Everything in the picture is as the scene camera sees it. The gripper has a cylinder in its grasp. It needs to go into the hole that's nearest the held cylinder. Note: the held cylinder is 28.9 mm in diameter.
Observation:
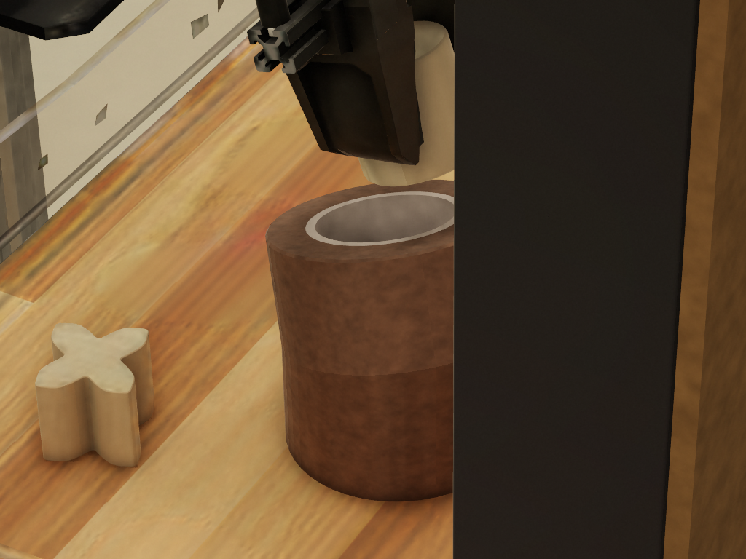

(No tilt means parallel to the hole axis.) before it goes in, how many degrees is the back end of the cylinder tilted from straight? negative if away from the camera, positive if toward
+6.2°
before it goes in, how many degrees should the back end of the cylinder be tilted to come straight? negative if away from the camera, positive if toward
-6.2°
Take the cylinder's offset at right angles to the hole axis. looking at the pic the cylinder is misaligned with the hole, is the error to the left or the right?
to the right
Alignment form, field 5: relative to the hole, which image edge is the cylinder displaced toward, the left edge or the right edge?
Right edge
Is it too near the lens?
Yes
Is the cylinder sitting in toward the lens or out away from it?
in
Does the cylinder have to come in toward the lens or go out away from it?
out
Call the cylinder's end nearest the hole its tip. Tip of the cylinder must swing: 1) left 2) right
1
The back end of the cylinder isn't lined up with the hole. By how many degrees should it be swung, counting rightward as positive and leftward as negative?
+9.3°
